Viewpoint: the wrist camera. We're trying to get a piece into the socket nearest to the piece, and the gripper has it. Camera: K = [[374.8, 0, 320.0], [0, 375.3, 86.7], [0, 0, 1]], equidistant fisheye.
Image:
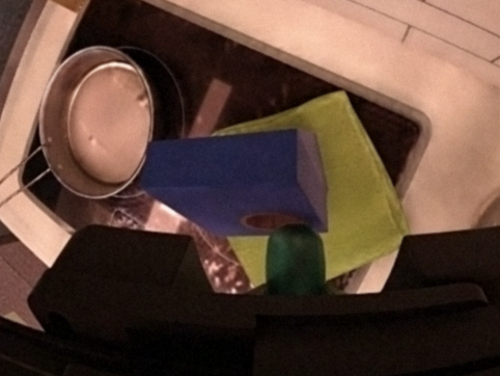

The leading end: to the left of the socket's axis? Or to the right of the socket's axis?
Right

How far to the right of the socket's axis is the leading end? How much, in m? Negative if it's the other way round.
0.0095

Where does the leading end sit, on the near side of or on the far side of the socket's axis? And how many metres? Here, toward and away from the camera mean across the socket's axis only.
0.0029 m to the near side

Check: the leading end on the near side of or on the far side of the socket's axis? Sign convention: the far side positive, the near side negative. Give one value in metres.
-0.0029

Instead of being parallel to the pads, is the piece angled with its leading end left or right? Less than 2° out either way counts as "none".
none
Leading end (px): (294, 223)
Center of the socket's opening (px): (274, 222)
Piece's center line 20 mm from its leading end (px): (294, 265)
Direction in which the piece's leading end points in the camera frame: [-0.02, -0.81, 0.59]
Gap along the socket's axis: 0.0009 m
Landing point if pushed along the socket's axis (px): (294, 221)
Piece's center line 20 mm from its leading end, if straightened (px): (295, 265)
